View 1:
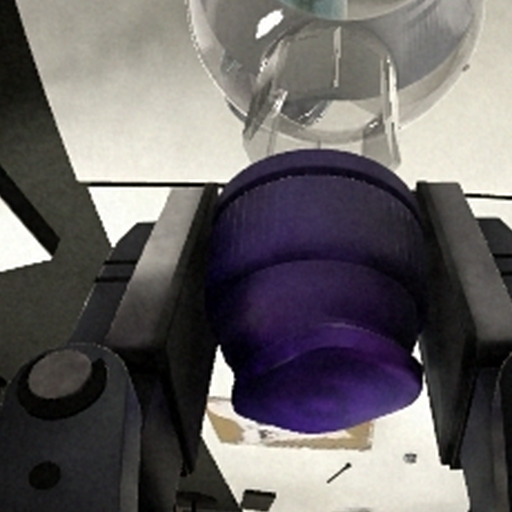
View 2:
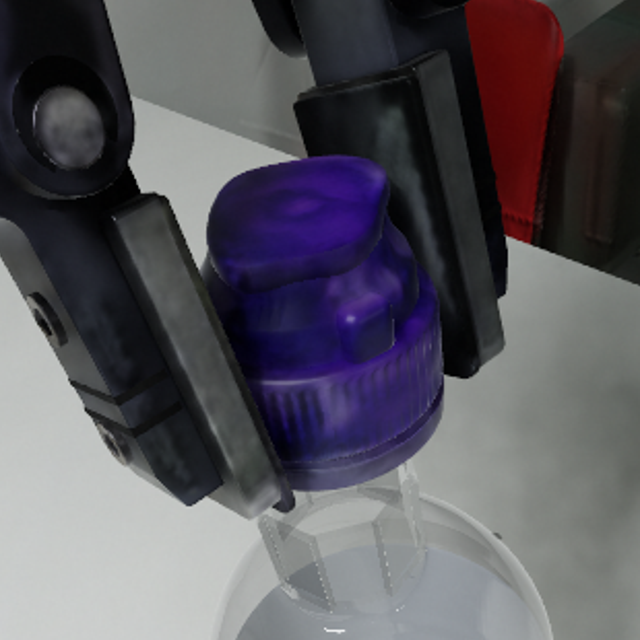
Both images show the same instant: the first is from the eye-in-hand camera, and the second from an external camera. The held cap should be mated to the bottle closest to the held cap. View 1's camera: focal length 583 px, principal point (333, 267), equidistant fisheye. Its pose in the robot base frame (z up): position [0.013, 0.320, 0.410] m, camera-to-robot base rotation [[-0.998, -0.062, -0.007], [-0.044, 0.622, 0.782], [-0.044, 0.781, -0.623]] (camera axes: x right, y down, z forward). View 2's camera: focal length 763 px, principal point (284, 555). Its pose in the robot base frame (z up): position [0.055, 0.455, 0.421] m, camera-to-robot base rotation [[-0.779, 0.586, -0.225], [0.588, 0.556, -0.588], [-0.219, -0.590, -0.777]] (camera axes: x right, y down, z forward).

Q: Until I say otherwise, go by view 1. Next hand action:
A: Tilt the held cap's tail end 3.9 degrees left, pivoting on its leading end. Shift the held cap 0.0026 m to the near side. Then slide it straight on.
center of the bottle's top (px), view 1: (322, 152)
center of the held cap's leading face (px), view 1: (316, 229)
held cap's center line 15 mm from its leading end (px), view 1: (317, 311)
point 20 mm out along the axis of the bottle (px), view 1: (314, 243)
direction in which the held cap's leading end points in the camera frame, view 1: [-0.03, -0.78, 0.63]
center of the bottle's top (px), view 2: (330, 473)
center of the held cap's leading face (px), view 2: (324, 408)
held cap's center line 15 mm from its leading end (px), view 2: (307, 313)
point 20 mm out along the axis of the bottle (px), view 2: (304, 372)
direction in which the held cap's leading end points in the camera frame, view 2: [0.17, 0.64, 0.75]
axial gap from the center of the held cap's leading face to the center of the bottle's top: 0.0149 m
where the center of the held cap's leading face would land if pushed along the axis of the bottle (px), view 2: (341, 481)
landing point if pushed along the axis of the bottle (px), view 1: (322, 164)
